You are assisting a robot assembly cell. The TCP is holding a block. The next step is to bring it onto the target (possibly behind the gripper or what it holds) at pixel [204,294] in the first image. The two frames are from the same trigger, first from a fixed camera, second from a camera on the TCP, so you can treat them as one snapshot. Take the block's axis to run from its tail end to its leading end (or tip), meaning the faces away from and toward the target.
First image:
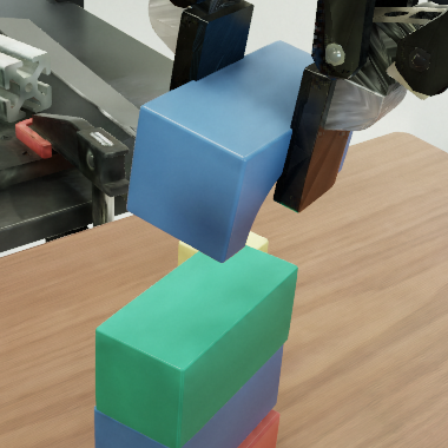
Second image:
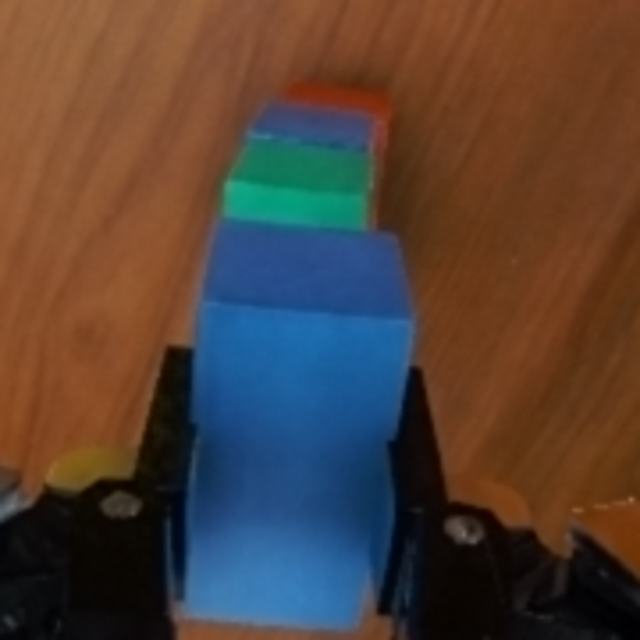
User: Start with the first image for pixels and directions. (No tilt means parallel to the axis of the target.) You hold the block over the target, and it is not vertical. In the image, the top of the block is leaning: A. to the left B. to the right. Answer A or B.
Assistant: B
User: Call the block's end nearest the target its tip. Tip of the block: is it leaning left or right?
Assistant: Left.
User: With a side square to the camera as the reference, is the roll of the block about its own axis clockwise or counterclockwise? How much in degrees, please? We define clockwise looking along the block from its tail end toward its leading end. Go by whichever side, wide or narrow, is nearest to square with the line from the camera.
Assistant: 27 deg clockwise
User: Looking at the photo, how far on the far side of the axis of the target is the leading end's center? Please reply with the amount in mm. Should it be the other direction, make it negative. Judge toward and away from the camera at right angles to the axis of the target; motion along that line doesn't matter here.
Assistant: 3.1
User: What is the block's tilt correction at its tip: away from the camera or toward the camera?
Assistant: The tip needs 5° toward the camera.
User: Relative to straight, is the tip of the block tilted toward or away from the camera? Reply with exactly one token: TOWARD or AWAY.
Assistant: AWAY
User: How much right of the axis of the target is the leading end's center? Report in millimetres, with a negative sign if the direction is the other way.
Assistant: 7.9
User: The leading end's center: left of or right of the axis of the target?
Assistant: right
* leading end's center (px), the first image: (242,190)
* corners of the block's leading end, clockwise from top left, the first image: (124,211), (257,129), (341,172), (222,266)
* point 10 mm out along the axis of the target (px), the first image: (206,264)
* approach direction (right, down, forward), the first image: [-0.13, 0.84, 0.53]
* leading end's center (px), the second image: (288,382)
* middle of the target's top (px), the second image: (283,324)
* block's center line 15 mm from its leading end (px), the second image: (286,434)
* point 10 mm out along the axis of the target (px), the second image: (275,348)
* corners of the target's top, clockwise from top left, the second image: (223,178), (370,198), (337,451), (208,431)
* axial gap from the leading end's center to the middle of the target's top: 32.3 mm
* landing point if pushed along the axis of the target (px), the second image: (311,299)
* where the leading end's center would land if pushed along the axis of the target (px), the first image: (233,290)
